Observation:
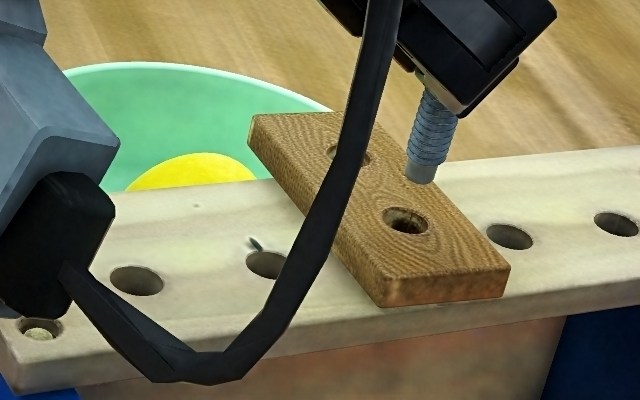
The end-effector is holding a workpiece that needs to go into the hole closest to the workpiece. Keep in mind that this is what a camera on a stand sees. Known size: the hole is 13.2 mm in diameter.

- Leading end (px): (418,175)
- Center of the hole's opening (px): (405,220)
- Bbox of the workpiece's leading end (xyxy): [403, 165, 433, 185]
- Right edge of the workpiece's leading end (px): (433,179)
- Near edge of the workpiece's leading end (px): (416,184)
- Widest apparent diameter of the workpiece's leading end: 31 px
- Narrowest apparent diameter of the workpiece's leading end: 19 px
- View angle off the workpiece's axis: 52°
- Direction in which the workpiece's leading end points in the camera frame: [-0.20, 0.74, 0.64]
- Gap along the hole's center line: 0.015 m
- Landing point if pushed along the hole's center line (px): (406,223)
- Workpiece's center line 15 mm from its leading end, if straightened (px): (431,127)
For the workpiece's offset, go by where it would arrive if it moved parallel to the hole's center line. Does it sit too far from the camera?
No.
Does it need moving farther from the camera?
Yes.
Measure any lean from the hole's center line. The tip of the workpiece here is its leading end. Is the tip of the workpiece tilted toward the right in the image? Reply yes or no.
no
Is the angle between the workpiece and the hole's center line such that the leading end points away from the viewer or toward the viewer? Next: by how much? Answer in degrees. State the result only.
Away, 11°
